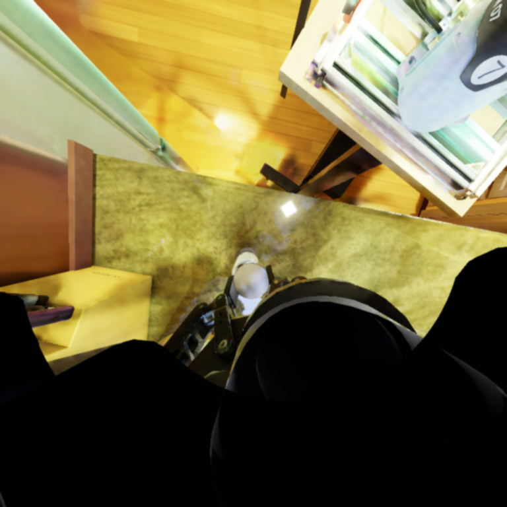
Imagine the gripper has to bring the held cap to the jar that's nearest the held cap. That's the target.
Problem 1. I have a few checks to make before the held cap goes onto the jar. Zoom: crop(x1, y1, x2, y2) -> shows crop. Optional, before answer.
crop(210, 240, 310, 340)
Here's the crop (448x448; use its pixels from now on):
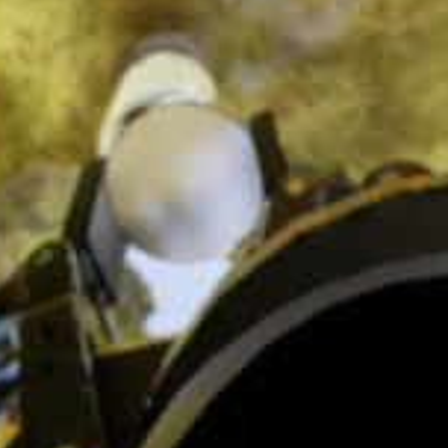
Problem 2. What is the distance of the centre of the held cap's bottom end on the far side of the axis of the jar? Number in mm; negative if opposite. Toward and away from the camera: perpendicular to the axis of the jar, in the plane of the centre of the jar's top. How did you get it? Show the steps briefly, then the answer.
Leading end at [190, 174], jar at [161, 159]
Gap along the axis ≈ 13.2 mm
Pushed straight on, it lands at [189, 159]
Its miss has a component of 0.2 px toward the camera
Scale that way ≈ 3.18 px/mm
Offset = 0.2 / 3.18 = 0.1 mm
Answer: -0.1
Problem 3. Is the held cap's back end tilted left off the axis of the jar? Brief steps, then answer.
Leading end at [190, 174]
10 mm back along its center line: [185, 181]
If it were straight, that would be at [191, 186]
The difference has a component of 6.1 px left
At about 3.7 px/mm, that's 6.1 / 3.7 = 1.6 mm
Its back end leans asin(1.6 / 10) = 9° that way, so its leading end points right
Answer: yes
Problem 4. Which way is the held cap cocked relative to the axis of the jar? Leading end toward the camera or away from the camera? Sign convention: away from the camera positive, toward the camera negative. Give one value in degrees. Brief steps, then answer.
Leading end at [190, 174]
10 mm back along its center line: [185, 181]
If it were straight, that would be at [191, 186]
The difference has a component of 4.8 px toward the camera
At about 3.56 px/mm, that's 4.8 / 3.56 = 1.3 mm
Its back end leans asin(1.3 / 10) = 7° that way, so its leading end points away from the camera
Answer: 7
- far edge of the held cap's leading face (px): [188, 253]
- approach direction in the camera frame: [-0.03, -0.16, 0.99]
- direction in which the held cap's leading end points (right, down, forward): [0.14, -0.02, 0.99]
